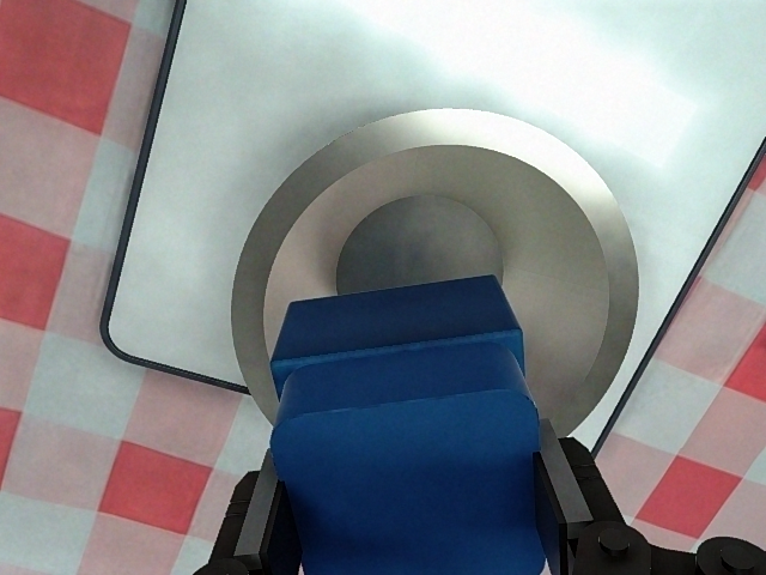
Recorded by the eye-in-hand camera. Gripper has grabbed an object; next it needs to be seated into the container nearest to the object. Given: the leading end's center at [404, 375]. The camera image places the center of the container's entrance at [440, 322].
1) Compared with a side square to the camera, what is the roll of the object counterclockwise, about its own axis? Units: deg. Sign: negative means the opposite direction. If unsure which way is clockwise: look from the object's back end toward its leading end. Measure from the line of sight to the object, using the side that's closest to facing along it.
4

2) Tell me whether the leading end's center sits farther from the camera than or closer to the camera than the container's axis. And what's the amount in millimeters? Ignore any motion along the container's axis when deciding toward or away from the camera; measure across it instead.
Farther, 9 mm

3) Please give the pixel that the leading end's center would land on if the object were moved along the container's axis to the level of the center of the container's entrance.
[401, 362]

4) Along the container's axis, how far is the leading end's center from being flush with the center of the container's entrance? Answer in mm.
9 mm

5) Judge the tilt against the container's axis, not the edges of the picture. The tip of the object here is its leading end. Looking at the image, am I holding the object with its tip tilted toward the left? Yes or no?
No

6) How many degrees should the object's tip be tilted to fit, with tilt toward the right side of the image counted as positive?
-6°

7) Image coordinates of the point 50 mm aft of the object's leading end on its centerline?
[413, 483]

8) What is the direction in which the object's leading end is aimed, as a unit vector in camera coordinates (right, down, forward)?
[-0.01, -0.40, 0.92]

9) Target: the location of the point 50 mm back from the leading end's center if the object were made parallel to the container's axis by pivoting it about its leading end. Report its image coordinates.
[429, 473]

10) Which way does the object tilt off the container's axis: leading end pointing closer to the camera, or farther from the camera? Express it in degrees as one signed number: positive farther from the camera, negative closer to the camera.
-2

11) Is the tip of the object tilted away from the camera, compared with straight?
No

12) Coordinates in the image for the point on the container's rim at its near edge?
[385, 155]
